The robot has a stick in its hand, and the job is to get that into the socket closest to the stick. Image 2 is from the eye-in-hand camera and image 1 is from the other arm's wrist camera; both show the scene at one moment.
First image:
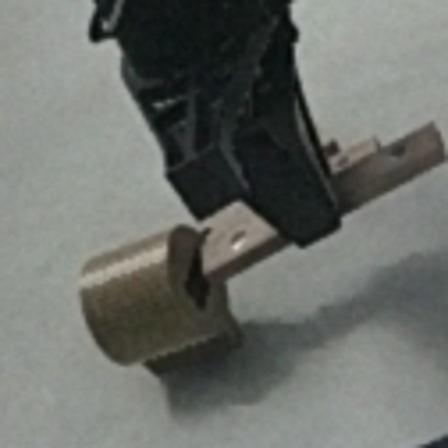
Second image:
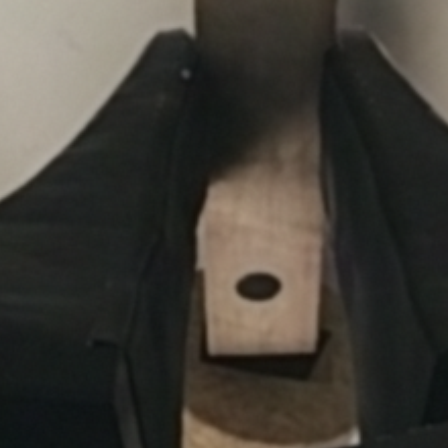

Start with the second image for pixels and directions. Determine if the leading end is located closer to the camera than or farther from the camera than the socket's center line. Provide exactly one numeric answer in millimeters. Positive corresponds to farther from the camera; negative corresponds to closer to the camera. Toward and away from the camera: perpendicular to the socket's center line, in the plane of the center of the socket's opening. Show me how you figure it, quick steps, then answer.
The second image: leading end at (261, 338), socket at (268, 347)
The first image: leading end at (206, 267), socket at (199, 279)
Let g be the gap along the axis, d the offset away from the second image's camera, and s the offset to the right in the second image
s ≈ -1.6 mm
In the second image it looks 0.9 mm out along the axis: 0.64 g + 0.77 d + 0.01 s = 0.9
In the first image it looks -3.3 mm across the axis (down is positive): 0.95 d + 0.31 s = -3.3
Solving: g = 5.0 mm, d = -3.0 mm
Answer: -3.0
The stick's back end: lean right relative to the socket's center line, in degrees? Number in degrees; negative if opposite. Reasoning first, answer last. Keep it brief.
Leading end at (261, 338)
50 mm back along its center line: (263, 111)
If it were straight, that would be at (351, 120)
The difference has a component of 84.9 px left
At about 7.35 px/mm, that's 84.9 / 7.35 = 11.6 mm
Its back end leans asin(11.6 / 50) = 13° that way, so its leading end points right
Answer: -13
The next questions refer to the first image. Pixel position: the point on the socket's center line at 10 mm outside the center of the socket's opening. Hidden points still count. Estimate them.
(218, 272)
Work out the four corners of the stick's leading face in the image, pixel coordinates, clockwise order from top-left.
(200, 245), (210, 259), (212, 289), (202, 275)
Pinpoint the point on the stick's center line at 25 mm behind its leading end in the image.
(257, 238)
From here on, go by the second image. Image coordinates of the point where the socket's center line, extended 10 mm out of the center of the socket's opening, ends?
(283, 313)
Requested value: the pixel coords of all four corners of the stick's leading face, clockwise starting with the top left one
(209, 323), (312, 321), (315, 353), (209, 355)
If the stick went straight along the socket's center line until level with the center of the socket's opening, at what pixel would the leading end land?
(254, 355)
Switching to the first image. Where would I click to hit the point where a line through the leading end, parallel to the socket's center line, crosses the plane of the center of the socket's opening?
(196, 270)
